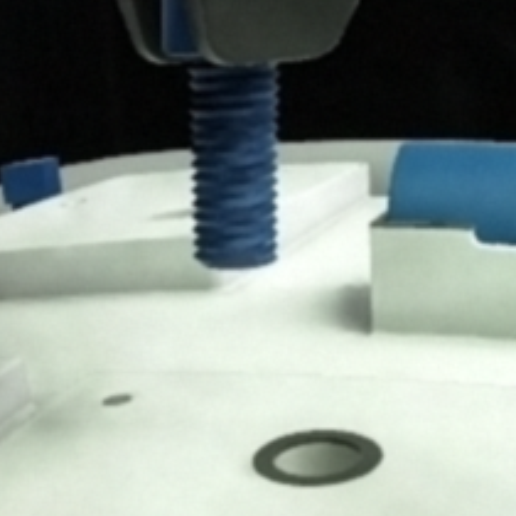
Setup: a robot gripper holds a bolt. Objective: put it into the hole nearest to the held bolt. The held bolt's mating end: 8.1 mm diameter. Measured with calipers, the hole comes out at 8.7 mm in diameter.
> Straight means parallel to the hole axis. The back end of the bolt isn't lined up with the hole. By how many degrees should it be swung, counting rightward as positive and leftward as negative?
-3°

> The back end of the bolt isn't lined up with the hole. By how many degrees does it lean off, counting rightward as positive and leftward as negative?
+3°

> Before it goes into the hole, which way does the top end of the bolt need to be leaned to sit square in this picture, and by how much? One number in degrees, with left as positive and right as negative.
3°

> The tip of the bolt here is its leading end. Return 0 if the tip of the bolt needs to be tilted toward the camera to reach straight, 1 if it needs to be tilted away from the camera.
0

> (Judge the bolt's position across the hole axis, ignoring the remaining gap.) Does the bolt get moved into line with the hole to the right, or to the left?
right

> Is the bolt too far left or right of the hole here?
left

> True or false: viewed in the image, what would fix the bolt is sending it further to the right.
True

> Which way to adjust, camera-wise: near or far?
Near.
